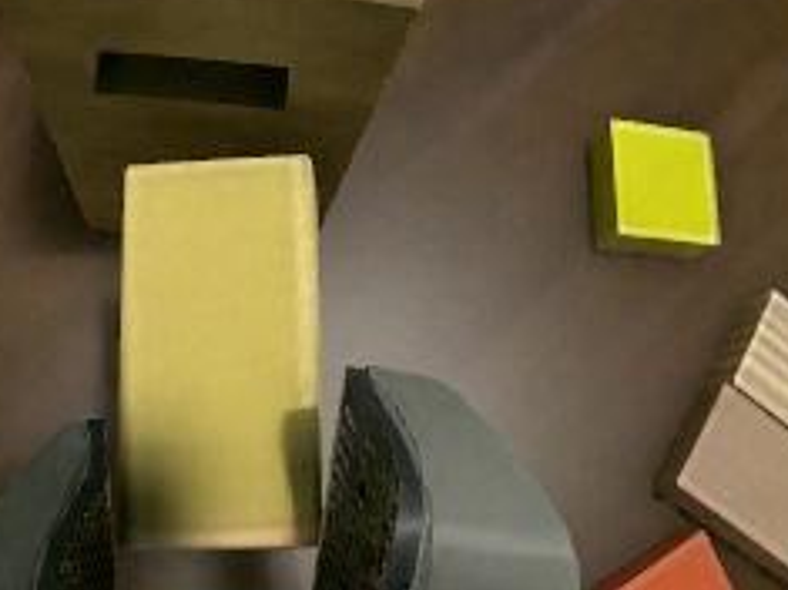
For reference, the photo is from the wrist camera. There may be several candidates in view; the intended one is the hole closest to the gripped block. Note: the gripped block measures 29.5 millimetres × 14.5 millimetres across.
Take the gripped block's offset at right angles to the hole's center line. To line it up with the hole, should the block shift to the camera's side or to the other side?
the camera's side

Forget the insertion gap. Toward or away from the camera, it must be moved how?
Toward the camera

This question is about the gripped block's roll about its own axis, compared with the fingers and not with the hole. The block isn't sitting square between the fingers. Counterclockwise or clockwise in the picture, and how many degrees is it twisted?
Counterclockwise, 9°

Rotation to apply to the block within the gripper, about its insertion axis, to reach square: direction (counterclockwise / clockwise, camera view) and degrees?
clockwise, 9°

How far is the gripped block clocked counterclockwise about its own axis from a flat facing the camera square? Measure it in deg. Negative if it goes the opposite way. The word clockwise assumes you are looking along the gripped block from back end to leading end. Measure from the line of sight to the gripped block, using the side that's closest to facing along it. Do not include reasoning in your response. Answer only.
9

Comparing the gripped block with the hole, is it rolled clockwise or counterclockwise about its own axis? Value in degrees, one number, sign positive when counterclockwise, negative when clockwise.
10

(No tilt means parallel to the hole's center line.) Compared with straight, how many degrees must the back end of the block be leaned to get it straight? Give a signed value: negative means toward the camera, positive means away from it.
+4°

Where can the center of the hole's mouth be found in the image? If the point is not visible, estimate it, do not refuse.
(188, 80)

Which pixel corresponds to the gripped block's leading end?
(223, 175)

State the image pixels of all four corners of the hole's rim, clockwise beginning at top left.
(81, 49), (294, 68), (285, 110), (92, 93)

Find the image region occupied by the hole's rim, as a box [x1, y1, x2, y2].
[81, 49, 294, 110]

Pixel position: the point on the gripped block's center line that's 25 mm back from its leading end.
(223, 323)

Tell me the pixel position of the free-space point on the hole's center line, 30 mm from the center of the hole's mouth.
(165, 272)

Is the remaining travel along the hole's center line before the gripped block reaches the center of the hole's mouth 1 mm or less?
No

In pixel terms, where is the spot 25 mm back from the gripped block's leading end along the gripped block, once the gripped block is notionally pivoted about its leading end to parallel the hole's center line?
(207, 324)

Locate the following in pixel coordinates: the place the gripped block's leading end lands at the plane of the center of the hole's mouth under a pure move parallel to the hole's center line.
(228, 126)
